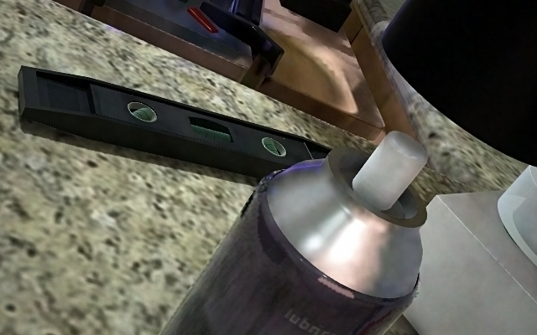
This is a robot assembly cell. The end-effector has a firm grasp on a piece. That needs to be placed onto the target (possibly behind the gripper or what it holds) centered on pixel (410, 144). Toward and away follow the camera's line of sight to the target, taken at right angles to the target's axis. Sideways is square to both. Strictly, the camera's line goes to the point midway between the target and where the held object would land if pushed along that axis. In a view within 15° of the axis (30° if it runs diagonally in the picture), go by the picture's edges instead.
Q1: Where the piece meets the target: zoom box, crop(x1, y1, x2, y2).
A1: crop(277, 0, 537, 260)
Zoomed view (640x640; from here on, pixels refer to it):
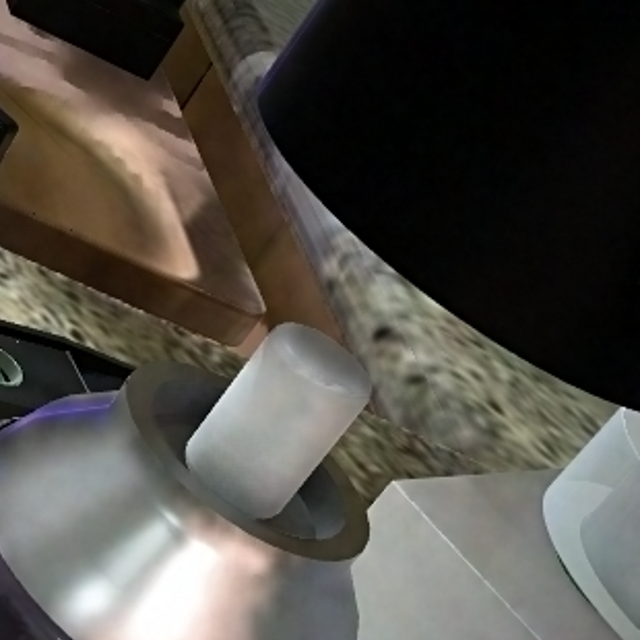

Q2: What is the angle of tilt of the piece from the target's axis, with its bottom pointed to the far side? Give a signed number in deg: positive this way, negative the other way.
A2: 0

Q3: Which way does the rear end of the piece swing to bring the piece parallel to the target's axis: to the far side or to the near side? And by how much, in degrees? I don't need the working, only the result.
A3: 0 deg

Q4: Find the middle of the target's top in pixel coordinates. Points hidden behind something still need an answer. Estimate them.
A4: (327,355)

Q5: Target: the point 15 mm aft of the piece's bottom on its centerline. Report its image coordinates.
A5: (584,106)

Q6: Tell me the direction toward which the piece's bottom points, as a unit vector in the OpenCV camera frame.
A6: [-0.48, 0.73, 0.48]

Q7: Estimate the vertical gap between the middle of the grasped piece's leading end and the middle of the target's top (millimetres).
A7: 18.6

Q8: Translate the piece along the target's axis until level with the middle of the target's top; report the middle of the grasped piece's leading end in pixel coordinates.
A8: (366,380)

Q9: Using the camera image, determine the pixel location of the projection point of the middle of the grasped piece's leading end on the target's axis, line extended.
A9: (441,209)
